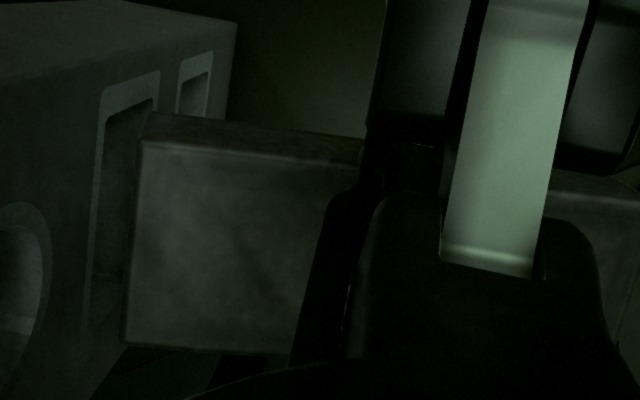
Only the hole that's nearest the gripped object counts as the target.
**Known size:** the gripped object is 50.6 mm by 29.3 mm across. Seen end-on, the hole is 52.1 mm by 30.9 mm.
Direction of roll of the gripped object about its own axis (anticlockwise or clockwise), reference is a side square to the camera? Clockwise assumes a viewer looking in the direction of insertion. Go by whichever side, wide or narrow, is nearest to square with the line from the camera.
anticlockwise
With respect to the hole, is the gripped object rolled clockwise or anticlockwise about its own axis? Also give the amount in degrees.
1 degree clockwise
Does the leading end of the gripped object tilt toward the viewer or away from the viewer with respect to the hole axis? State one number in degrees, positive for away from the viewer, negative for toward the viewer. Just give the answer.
-12
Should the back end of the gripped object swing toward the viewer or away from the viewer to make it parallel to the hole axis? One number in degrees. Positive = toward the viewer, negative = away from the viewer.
+12
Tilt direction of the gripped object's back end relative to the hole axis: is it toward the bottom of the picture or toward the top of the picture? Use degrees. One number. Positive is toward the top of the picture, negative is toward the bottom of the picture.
+6
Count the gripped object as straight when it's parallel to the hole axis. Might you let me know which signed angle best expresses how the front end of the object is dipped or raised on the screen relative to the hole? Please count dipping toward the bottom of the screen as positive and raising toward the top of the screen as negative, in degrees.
+6°
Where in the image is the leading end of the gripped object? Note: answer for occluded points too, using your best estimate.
(132, 223)
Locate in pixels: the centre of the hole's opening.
(121, 213)
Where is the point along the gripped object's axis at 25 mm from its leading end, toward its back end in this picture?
(237, 234)
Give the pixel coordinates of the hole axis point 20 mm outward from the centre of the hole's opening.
(203, 229)
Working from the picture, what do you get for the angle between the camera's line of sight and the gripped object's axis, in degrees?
86
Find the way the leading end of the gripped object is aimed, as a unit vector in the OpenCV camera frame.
[-0.98, -0.11, -0.18]
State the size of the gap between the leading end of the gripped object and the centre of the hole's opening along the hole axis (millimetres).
3.3
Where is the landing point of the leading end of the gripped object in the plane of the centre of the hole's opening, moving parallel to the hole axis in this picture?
(118, 220)
